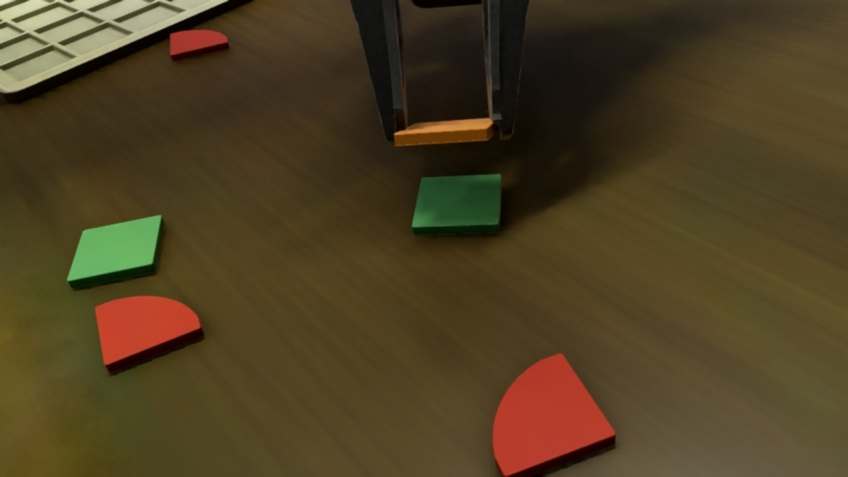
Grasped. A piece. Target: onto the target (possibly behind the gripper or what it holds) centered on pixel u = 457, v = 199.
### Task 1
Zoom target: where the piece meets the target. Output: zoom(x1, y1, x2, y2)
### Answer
zoom(350, 50, 590, 290)
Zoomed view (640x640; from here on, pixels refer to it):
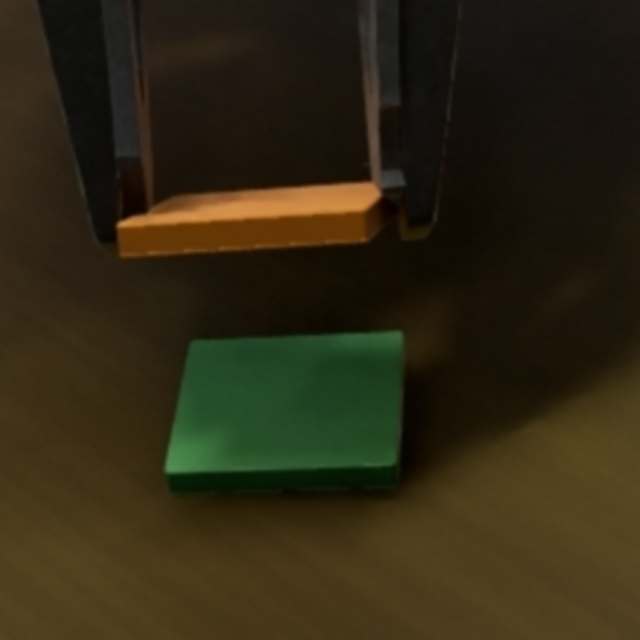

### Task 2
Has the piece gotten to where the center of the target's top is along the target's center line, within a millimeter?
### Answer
no

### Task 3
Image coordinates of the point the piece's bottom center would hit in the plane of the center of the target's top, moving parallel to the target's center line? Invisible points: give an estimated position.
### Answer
(289, 414)

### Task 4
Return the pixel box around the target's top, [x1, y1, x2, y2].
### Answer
[162, 330, 404, 472]

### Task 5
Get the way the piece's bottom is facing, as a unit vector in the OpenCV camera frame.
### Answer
[0.09, 0.97, 0.24]

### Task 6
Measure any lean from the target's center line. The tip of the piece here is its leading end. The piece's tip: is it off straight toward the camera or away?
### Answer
Toward, by 24°.

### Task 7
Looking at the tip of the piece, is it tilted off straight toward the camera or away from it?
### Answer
Toward

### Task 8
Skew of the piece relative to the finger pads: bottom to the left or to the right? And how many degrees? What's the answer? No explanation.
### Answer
right, 1°

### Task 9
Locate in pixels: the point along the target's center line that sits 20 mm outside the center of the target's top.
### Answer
(267, 243)

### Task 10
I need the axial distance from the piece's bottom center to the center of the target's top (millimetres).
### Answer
23 mm

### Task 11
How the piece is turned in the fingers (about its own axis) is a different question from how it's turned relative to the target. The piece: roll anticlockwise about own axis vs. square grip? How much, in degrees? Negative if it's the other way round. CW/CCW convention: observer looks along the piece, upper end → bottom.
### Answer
-12

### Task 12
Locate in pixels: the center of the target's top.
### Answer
(287, 398)

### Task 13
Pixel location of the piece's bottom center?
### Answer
(265, 233)

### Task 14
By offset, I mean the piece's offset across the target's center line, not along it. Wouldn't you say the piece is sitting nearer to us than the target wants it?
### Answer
Yes

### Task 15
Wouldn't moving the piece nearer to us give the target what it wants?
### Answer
No

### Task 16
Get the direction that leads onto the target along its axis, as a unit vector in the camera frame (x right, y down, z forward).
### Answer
[0.13, 0.78, 0.62]

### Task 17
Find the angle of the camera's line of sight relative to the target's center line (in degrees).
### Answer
54°

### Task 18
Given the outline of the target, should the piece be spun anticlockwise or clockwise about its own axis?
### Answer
anticlockwise
